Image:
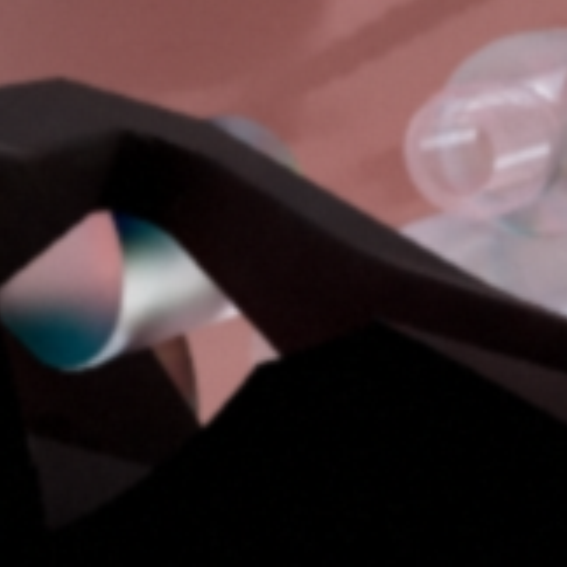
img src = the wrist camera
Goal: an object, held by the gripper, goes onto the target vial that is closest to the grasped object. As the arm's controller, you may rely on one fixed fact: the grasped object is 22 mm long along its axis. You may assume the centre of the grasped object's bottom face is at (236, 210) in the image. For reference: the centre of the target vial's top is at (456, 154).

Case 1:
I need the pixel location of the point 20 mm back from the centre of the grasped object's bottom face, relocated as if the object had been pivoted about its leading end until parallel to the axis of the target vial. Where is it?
(65, 252)
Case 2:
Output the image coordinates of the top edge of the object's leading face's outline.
(211, 117)
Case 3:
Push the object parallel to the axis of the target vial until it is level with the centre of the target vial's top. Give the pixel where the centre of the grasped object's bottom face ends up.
(416, 166)
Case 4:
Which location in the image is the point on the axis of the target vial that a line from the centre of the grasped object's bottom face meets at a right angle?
(278, 198)
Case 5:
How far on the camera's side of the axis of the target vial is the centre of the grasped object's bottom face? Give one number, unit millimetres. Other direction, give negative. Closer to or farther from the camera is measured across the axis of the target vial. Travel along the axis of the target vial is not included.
-4.8
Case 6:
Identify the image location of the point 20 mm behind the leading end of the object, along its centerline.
(64, 253)
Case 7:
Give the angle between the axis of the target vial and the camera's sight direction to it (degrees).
30°
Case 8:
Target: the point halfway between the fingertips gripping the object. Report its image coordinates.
(89, 223)
